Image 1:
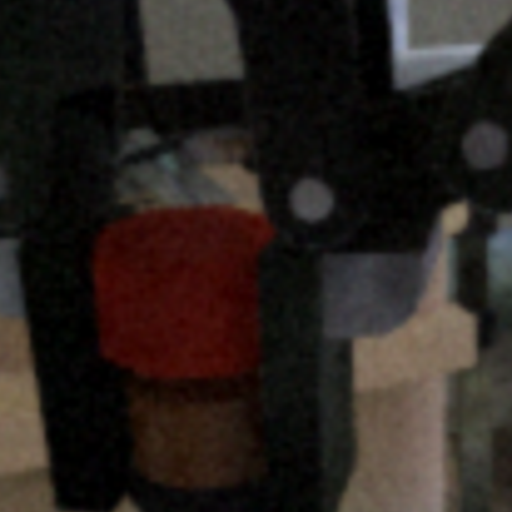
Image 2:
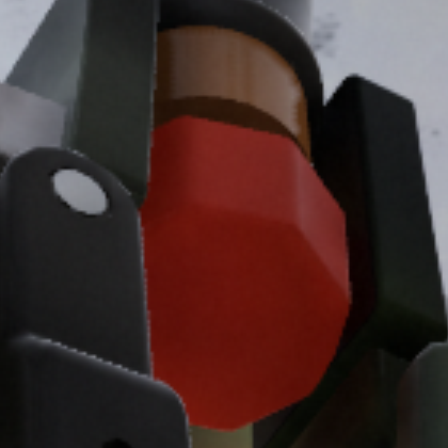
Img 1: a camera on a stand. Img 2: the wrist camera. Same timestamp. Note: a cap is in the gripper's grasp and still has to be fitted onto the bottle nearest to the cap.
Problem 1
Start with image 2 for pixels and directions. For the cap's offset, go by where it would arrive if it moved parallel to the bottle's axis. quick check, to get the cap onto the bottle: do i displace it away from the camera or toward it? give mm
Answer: toward the camera, 1.8 mm
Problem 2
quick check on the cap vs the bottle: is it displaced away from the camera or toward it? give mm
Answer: away from the camera, 1.8 mm
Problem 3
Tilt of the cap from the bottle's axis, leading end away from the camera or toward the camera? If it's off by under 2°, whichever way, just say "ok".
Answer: Away
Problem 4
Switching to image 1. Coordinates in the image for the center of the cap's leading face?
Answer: (198, 337)
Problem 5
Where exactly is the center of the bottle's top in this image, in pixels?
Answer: (206, 374)
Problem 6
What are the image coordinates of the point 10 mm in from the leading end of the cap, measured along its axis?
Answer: (191, 263)
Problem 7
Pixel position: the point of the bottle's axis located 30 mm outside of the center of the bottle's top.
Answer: (178, 136)
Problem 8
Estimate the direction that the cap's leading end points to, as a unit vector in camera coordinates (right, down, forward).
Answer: [0.00, 0.88, 0.47]
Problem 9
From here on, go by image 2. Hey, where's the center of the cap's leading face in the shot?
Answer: (205, 232)
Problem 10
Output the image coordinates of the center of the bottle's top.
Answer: (202, 185)
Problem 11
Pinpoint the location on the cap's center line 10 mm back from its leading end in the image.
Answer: (208, 298)
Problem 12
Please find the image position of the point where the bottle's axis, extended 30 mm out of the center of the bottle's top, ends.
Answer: (212, 426)
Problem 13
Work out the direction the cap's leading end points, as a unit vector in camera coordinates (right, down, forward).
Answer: [0.05, -0.45, 0.89]
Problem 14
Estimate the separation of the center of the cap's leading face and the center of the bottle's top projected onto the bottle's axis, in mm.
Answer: 4.4 mm
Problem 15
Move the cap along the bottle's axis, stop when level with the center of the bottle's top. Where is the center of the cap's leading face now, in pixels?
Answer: (204, 200)
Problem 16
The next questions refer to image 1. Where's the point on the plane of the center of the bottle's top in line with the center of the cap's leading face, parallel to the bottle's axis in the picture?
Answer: (202, 369)
